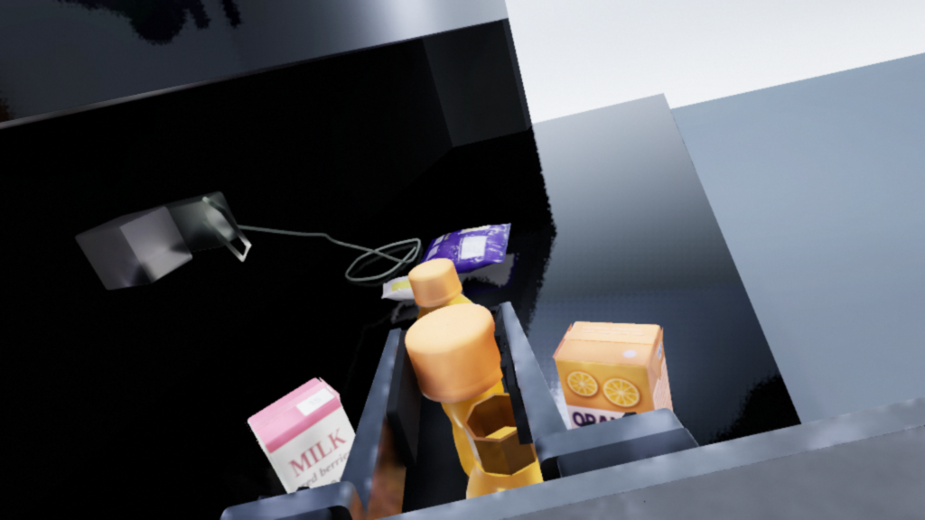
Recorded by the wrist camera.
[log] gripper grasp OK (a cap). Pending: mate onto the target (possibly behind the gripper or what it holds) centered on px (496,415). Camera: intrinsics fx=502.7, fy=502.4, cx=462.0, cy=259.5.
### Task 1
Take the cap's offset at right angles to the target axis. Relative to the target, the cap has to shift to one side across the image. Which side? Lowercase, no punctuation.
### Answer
right
